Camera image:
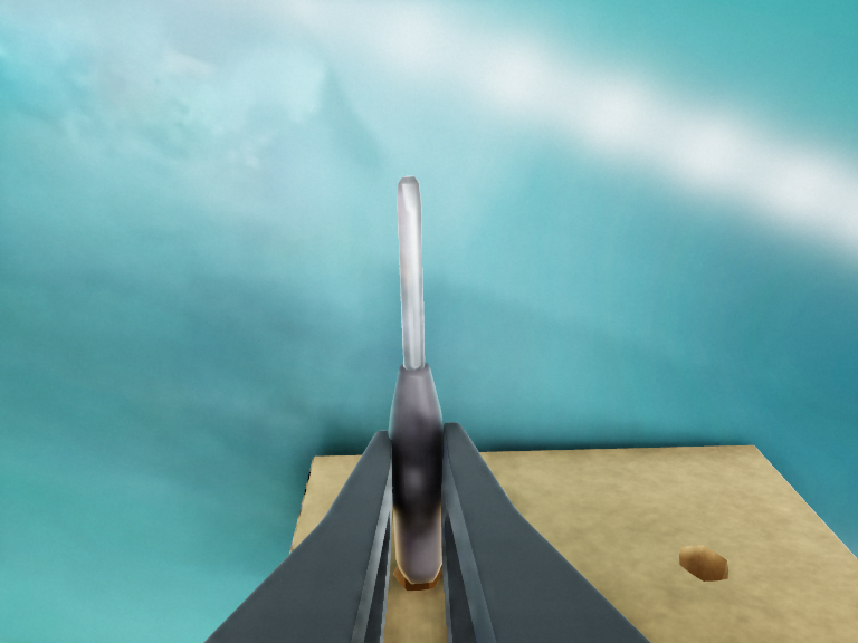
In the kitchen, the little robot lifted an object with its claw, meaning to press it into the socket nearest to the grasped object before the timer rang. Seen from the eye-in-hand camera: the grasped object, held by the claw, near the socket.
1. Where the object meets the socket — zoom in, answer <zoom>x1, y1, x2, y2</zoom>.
<zoom>340, 440, 540, 640</zoom>
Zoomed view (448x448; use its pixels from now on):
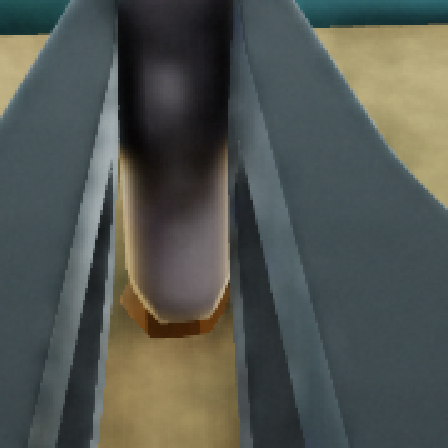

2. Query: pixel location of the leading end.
(181,291)

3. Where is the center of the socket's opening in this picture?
(176,295)

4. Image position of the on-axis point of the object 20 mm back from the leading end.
(176,142)

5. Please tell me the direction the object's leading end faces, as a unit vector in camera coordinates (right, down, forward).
[0.01, 0.88, 0.48]

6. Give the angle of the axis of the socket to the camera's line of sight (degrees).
43

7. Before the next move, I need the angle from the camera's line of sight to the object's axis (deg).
38

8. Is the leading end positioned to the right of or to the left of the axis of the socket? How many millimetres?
1 mm right

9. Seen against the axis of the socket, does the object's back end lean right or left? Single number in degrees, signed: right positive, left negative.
0

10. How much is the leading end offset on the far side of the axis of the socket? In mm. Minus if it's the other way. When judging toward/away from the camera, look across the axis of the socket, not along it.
0

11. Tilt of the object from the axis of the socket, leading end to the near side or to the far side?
far side
